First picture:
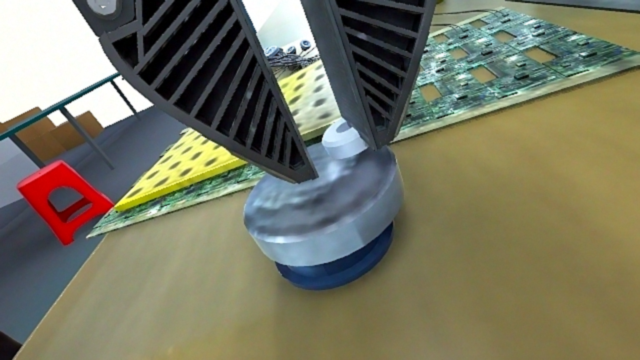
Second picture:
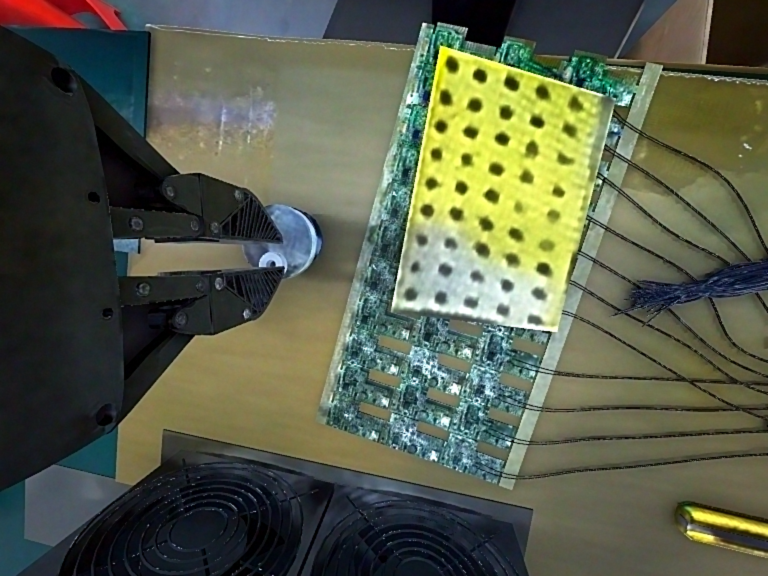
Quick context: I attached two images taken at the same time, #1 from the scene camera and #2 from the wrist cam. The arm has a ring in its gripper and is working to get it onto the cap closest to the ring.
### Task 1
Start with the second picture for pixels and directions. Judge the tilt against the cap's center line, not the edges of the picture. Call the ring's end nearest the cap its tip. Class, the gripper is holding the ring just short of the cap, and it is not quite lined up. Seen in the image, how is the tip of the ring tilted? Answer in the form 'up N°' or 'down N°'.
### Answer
down 6°
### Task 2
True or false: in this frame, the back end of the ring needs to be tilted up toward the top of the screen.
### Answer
False
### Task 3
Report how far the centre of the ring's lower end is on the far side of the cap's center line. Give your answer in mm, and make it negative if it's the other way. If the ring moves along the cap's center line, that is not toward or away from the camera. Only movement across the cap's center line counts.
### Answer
-2.1
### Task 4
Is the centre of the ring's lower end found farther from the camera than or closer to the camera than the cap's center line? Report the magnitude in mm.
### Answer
Closer, 2.1 mm
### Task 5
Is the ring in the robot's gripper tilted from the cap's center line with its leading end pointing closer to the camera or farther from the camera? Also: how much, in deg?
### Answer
Farther, 1°
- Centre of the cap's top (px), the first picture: [314, 179]
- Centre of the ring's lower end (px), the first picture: [353, 140]
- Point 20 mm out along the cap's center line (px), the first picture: [284, 117]
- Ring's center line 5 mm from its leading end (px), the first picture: [345, 126]
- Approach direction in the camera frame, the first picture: [0.38, 0.78, 0.50]
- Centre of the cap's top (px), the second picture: [275, 242]
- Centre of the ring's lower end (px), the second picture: [274, 265]
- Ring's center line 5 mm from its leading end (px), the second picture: [271, 264]
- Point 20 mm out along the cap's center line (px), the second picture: [259, 240]
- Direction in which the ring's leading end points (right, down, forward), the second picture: [0.10, 0.02, 0.99]
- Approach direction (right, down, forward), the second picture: [0.13, -0.08, 0.99]
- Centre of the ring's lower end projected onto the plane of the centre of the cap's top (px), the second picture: [278, 265]
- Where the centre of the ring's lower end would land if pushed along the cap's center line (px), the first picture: [359, 155]
